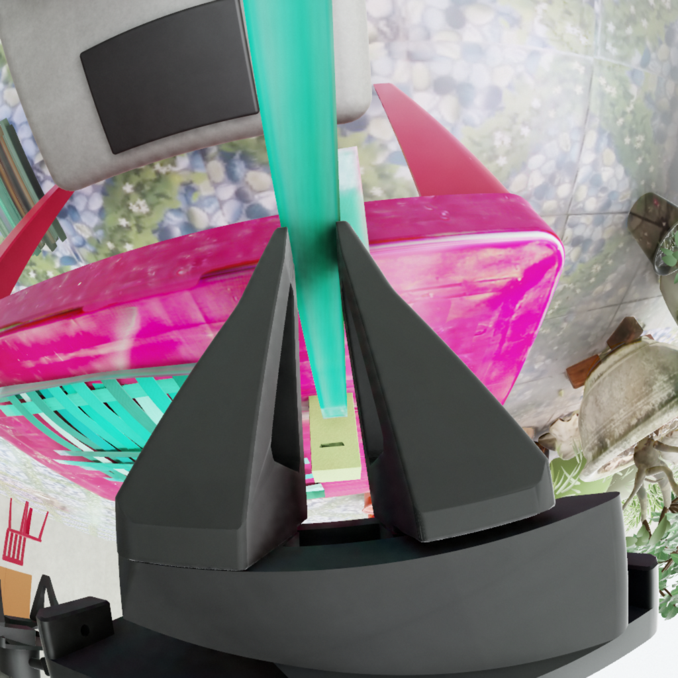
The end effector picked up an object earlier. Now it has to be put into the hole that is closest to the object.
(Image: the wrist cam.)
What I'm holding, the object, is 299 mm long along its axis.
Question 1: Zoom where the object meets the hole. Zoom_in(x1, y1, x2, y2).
zoom_in(270, 350, 390, 470)
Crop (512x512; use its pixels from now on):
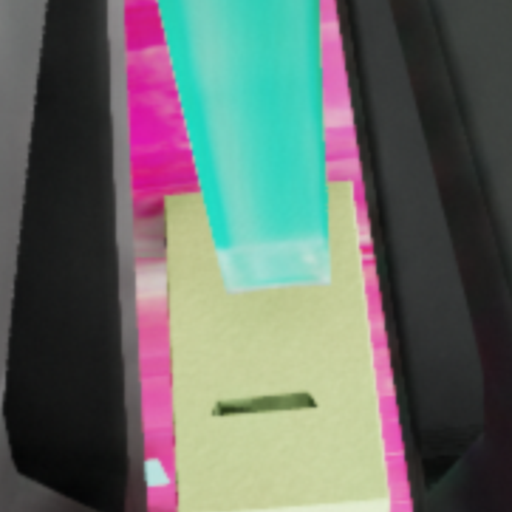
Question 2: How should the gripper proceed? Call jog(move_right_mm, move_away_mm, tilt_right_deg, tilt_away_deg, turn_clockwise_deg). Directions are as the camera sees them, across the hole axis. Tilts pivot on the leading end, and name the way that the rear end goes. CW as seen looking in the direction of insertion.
jog(-4.0, -6.0, 1, 9, 0)
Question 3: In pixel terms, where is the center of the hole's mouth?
(263, 403)
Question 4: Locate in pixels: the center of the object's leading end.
(278, 288)
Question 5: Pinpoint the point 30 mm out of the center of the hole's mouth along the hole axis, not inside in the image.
(254, 323)
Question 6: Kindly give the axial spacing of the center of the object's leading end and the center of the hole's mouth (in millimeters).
28.6 mm
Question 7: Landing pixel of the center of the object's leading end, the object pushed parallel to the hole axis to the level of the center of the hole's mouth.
(284, 368)
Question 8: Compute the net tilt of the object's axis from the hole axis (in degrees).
9 degrees
